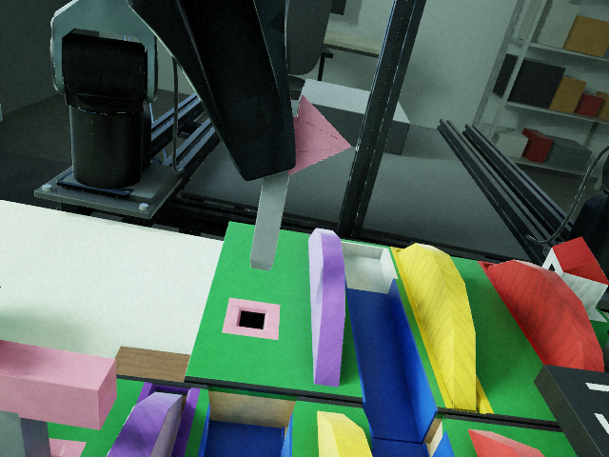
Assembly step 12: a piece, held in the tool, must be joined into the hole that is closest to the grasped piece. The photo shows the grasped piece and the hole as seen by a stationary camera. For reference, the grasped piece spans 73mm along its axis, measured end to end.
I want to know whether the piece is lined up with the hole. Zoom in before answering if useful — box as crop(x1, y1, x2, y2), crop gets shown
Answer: crop(150, 180, 370, 400)
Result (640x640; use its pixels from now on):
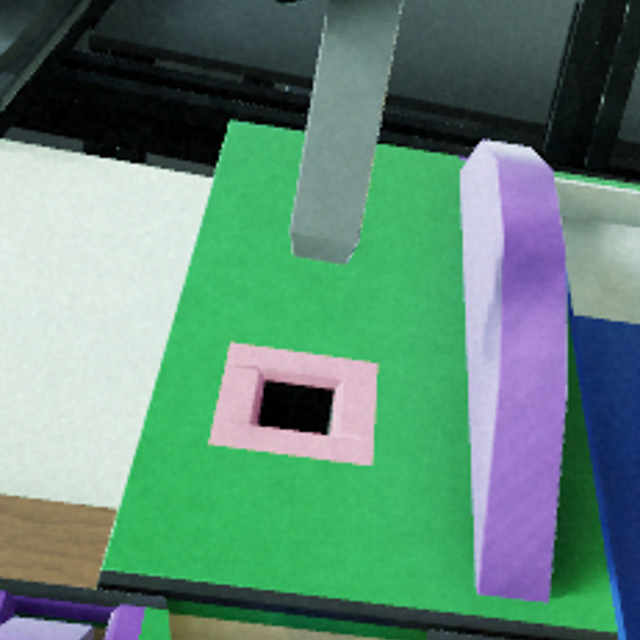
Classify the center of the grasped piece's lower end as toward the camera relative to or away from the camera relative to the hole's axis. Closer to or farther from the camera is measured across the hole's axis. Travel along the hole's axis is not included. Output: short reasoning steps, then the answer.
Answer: Leading end at (321, 252), hole at (298, 401)
Gap along the axis ≈ 25.7 mm
Pushed straight in, it lands at (298, 388)
Its miss has a component of 12.8 px away from the camera
Scale that way ≈ 4.22 px/mm
Offset = 12.8 / 4.22 = 3.0 mm
Answer: away
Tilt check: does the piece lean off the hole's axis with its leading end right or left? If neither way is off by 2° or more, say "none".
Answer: none
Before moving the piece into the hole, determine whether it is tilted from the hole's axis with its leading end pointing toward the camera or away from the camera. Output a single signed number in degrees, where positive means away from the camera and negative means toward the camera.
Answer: -14
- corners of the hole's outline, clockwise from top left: (262, 370), (340, 381), (335, 434), (252, 422)
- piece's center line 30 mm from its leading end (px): (356, 55)
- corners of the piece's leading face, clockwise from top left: (295, 238), (351, 248), (348, 267), (290, 257)
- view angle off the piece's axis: 70°
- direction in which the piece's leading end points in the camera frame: [-0.19, 0.95, 0.24]
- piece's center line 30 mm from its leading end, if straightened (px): (352, 71)
